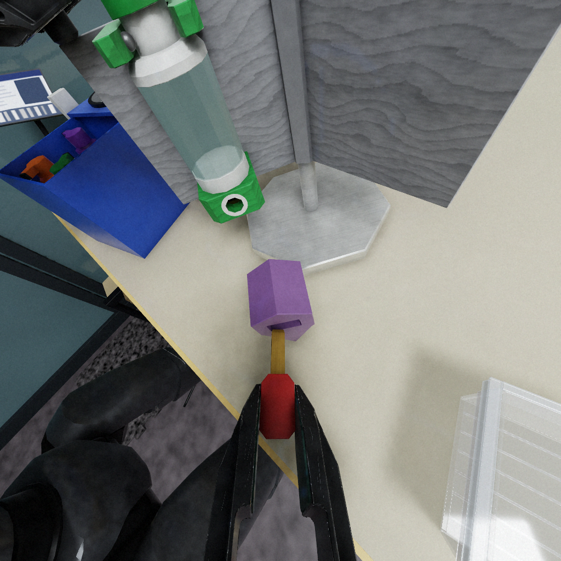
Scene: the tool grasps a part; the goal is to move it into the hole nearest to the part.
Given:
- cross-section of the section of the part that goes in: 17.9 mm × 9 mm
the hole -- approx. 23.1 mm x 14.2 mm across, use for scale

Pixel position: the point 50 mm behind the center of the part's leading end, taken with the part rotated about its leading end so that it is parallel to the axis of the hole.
[289, 414]

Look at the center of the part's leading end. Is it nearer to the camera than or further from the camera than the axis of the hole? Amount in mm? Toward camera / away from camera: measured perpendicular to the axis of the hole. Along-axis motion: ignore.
Hard to tell from this view: probably between 3.0 mm nearer and 7.0 mm further. A closer look or another angle would help.

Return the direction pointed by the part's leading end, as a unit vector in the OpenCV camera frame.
[0.00, -0.87, 0.50]

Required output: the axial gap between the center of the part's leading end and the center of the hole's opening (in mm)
2.2 mm

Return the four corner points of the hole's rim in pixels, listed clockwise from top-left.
[266, 326], [299, 319], [301, 325], [271, 331]

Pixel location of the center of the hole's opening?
[284, 325]

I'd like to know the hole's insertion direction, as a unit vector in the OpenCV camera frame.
[-0.14, -0.85, 0.50]

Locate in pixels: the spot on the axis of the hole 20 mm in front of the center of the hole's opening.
[289, 355]

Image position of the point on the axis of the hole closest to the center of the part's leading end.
[285, 328]

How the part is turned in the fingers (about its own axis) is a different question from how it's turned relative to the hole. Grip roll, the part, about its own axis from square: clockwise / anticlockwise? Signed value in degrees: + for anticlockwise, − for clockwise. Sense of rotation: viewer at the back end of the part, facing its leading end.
1

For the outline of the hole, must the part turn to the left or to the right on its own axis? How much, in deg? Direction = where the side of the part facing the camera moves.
Left, 16°

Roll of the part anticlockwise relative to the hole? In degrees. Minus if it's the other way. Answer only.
-16

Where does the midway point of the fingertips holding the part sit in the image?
[277, 385]

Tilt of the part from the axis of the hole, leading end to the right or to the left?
Right

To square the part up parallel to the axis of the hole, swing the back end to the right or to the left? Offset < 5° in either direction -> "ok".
Right

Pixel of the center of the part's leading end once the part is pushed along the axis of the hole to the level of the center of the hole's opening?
[277, 326]

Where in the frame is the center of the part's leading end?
[278, 329]
